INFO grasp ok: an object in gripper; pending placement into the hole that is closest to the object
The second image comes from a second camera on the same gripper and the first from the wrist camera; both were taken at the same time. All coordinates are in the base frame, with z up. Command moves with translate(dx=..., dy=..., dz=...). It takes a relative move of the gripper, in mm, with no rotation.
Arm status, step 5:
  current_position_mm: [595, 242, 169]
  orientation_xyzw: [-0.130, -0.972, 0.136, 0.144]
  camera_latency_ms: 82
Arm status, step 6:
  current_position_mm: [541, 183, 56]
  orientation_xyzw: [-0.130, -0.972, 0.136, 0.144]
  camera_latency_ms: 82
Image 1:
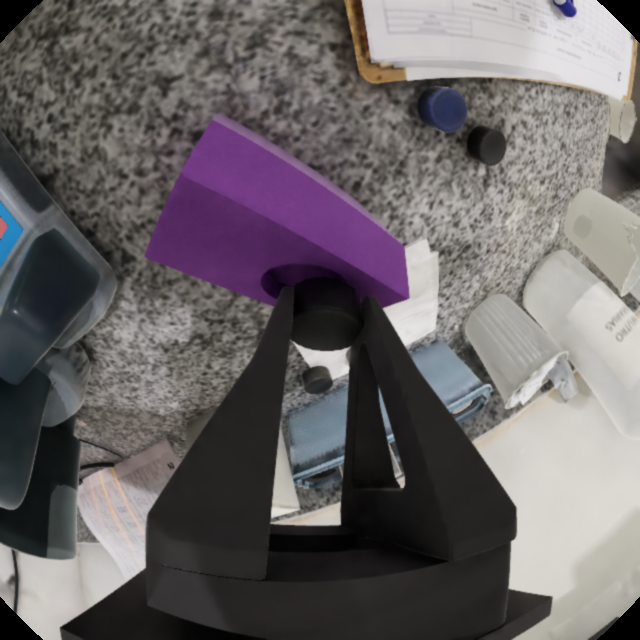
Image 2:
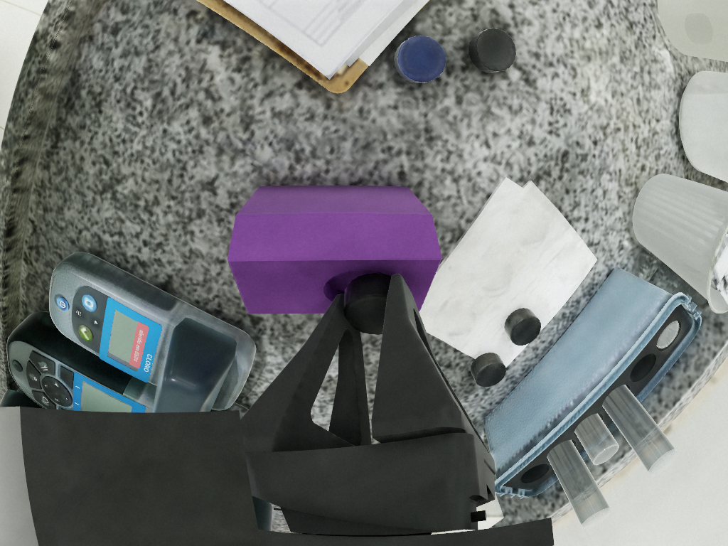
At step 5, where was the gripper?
[595, 242, 169]

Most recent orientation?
[-0.130, -0.972, 0.136, 0.144]
